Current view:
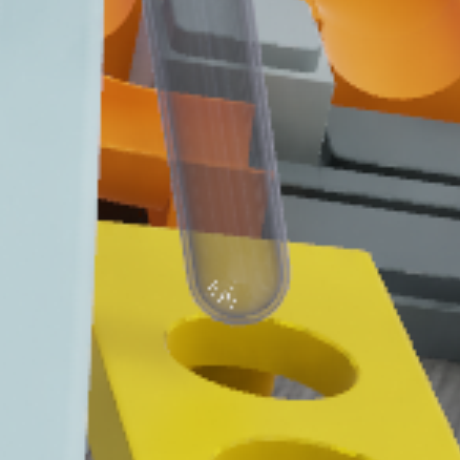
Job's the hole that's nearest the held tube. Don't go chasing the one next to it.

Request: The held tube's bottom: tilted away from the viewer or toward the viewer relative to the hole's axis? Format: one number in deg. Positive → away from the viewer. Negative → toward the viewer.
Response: 7.6
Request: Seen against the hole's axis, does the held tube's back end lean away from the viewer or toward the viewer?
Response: toward
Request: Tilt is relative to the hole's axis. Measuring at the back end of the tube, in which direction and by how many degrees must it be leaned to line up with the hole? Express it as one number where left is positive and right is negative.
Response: -17.7°
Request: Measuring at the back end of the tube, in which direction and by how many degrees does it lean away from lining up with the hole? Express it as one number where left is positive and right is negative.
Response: +17.7°
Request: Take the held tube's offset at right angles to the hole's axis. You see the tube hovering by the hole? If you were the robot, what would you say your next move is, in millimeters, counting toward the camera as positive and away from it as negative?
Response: -3.4 mm
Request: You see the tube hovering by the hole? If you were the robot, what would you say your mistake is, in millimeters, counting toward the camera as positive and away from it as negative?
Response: +3.4 mm
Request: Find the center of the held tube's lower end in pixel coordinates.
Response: [245, 318]
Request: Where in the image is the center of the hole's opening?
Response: [261, 355]
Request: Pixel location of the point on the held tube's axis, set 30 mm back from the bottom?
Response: [209, 76]
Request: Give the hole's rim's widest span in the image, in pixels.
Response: 194 px
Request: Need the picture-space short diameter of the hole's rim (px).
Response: 76 px
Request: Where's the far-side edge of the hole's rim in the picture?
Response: [269, 318]
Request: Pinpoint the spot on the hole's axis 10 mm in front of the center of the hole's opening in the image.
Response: [279, 274]
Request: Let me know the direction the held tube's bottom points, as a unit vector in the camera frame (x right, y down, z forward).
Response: [0.15, 0.88, 0.45]
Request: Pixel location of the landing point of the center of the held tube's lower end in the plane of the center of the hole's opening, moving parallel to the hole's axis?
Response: [236, 362]
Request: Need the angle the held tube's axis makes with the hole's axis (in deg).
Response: 19.3°
